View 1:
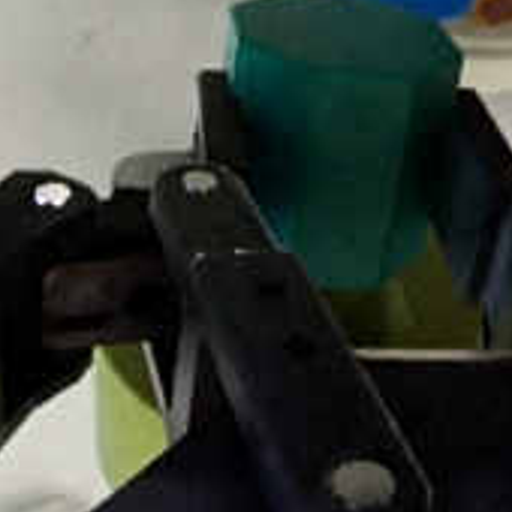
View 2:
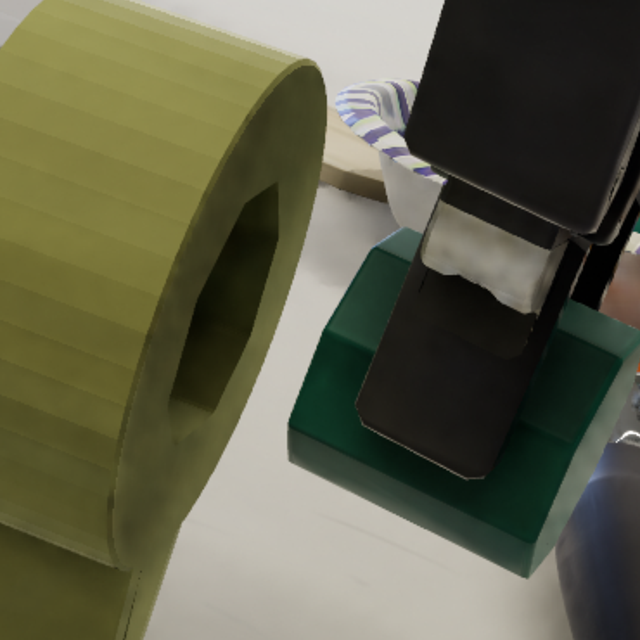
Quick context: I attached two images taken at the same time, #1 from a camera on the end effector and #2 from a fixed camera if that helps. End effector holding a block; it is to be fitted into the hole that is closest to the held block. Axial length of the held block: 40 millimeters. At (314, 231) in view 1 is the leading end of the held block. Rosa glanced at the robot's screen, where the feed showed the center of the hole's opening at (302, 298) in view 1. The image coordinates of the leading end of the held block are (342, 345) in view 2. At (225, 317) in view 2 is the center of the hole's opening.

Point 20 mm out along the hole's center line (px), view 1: (314, 216)
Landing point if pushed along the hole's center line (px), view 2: (229, 304)
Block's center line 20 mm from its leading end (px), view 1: (330, 134)
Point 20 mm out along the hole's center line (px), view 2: (348, 363)
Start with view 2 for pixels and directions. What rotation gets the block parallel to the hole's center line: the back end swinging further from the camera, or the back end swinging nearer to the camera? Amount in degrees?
Further, 1.0°
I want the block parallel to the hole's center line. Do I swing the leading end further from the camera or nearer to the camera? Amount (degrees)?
Nearer, 1.0°
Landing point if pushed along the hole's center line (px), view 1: (303, 306)
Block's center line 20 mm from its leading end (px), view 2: (462, 402)
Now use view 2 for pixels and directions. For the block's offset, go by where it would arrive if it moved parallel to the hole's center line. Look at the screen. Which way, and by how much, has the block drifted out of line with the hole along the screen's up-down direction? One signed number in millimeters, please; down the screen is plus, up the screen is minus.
-2 mm
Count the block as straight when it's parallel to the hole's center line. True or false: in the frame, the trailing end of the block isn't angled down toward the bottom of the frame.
False
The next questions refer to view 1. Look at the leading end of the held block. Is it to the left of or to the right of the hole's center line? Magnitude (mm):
0 mm
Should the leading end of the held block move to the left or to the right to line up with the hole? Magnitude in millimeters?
0 mm
